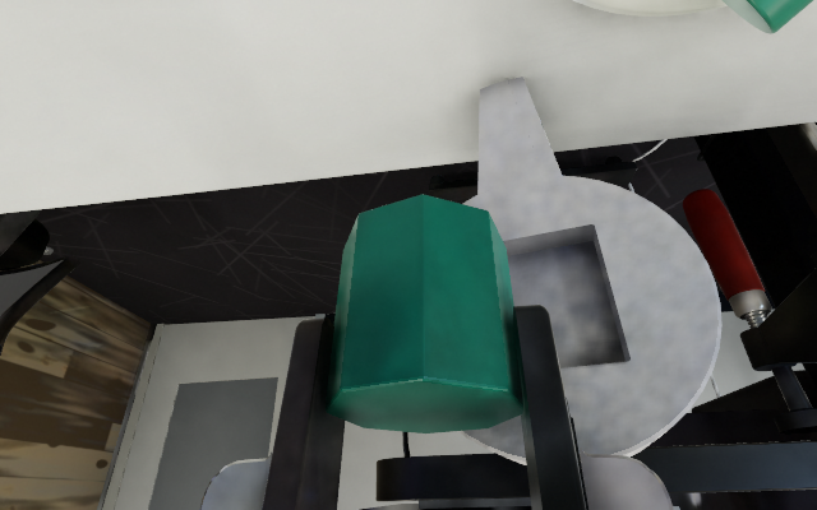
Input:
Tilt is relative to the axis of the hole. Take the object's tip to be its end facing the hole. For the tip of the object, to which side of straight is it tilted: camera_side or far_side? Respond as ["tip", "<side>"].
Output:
["tip", "camera_side"]
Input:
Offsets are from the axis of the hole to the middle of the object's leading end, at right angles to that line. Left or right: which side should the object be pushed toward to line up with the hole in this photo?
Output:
right
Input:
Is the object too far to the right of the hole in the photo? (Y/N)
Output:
N
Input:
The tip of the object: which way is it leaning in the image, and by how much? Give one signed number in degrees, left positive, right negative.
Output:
-3.2°
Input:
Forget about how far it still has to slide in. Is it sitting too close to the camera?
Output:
Yes
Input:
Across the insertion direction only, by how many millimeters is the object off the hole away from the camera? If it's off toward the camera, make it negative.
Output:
-10.0 mm
